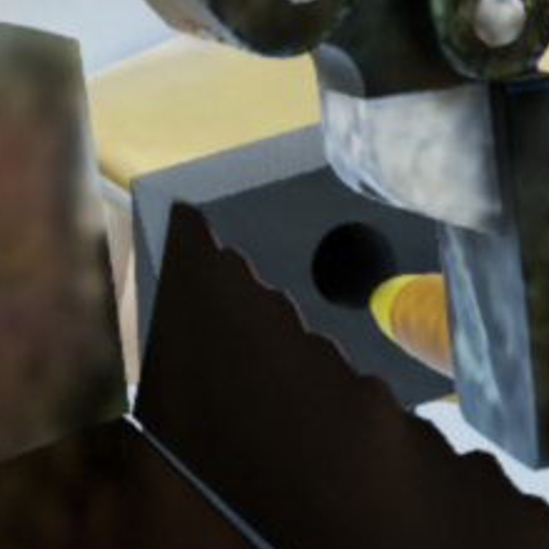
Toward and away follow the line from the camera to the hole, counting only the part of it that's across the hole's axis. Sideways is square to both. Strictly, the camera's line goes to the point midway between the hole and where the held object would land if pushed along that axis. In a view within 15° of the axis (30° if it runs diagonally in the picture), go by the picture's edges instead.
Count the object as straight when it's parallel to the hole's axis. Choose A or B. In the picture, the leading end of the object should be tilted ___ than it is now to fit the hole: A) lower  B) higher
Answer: B
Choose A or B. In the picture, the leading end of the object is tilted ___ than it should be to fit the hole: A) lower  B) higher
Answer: A
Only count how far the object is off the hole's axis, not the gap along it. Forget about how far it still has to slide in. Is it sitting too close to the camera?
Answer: No
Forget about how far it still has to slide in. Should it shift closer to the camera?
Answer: Yes
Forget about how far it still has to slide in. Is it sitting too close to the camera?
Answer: No
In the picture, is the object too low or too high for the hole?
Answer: It's too low in the picture.
